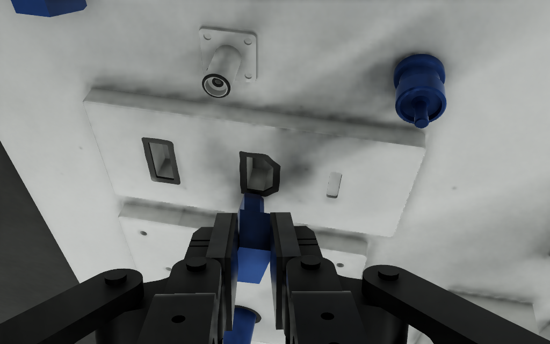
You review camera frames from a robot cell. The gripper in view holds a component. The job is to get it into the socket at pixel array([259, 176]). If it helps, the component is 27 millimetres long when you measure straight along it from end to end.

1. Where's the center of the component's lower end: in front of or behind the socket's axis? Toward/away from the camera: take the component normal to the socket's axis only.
Behind
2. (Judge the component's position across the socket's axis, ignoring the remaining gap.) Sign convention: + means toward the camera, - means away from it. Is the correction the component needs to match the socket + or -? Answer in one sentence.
The correction is +.
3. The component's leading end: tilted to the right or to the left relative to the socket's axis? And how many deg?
Left, 11°
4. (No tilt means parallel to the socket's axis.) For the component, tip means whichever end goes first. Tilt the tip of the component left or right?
Right
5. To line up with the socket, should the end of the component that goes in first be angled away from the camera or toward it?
toward
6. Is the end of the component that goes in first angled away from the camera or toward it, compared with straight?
away
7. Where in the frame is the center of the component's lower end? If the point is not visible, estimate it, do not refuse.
[249, 207]
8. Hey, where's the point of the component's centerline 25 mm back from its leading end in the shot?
[249, 262]
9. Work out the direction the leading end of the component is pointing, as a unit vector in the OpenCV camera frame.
[-0.04, -0.71, 0.70]
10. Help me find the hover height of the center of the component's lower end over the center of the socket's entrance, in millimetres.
3.4 mm
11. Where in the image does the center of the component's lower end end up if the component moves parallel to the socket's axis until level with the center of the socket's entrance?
[251, 201]
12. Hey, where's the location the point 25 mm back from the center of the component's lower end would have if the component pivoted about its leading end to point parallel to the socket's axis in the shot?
[235, 263]
